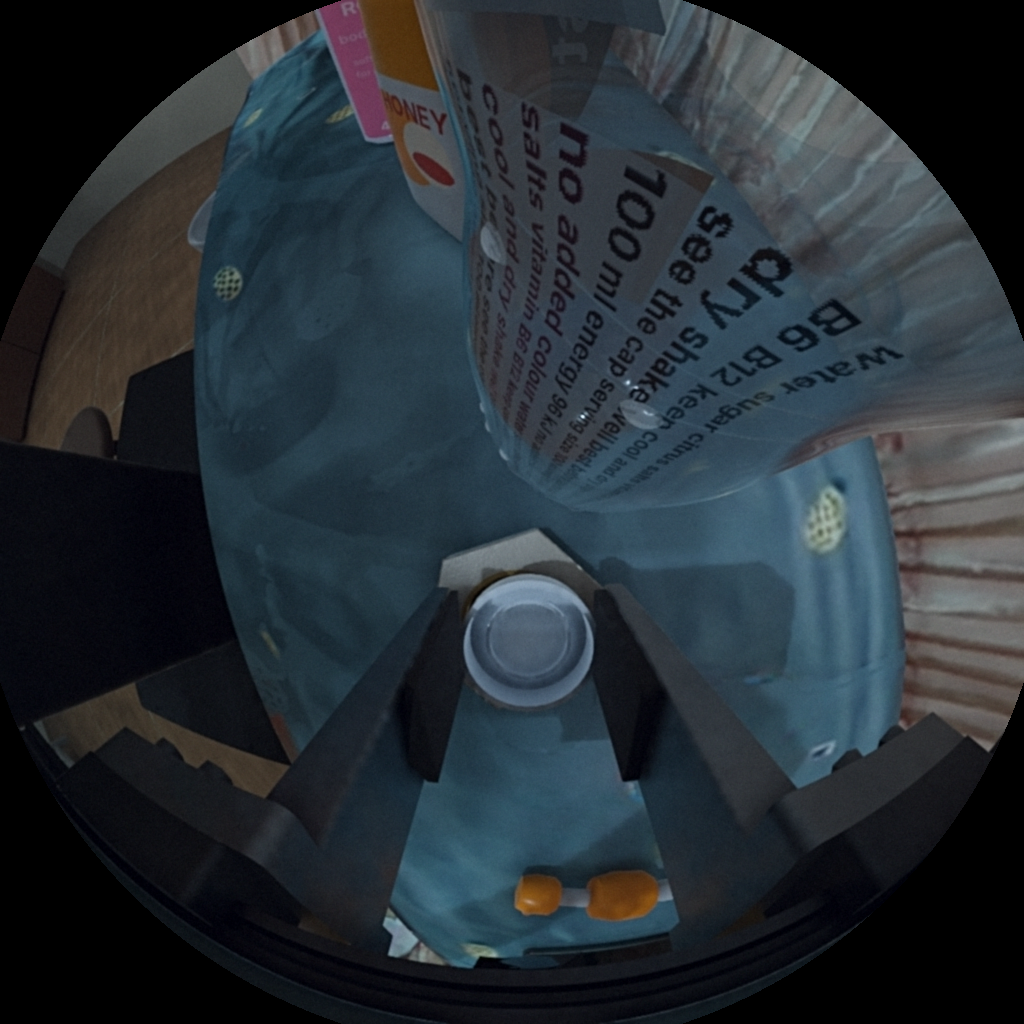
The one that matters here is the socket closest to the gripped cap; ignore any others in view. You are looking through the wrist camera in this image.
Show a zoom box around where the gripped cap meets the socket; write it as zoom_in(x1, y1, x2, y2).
zoom_in(410, 510, 630, 730)
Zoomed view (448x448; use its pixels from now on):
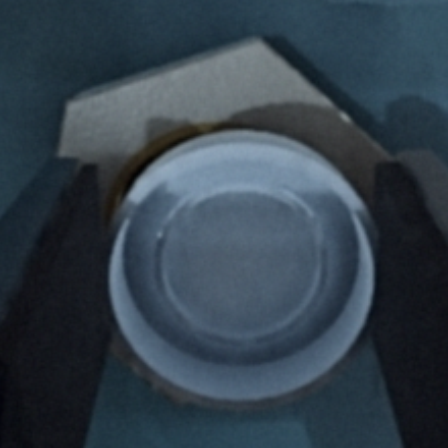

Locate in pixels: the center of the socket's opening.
(217, 236)

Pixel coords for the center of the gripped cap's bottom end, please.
(241, 255)

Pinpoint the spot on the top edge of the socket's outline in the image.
(217, 131)

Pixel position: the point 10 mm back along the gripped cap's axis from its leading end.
(241, 279)

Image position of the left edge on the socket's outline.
(111, 234)

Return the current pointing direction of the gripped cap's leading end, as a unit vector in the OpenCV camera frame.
[0.03, 0.04, 1.00]

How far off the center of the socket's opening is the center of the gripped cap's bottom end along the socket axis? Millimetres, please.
29.7 mm

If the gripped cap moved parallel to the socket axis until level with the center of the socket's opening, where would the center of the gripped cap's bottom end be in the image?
(234, 203)

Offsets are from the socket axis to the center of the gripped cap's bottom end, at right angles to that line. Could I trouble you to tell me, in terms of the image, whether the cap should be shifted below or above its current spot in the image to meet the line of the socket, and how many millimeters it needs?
Below, 5.8 mm

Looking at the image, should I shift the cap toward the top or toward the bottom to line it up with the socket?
Shift it toward the bottom of the image.

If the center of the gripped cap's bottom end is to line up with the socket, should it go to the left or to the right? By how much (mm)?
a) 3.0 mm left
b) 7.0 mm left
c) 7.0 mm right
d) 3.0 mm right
a

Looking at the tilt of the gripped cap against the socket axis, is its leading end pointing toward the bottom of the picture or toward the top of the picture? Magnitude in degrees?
0.5° down

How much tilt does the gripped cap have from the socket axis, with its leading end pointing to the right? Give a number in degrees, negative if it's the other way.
+1.5

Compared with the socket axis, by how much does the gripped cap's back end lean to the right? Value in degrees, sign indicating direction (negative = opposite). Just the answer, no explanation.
-1.5
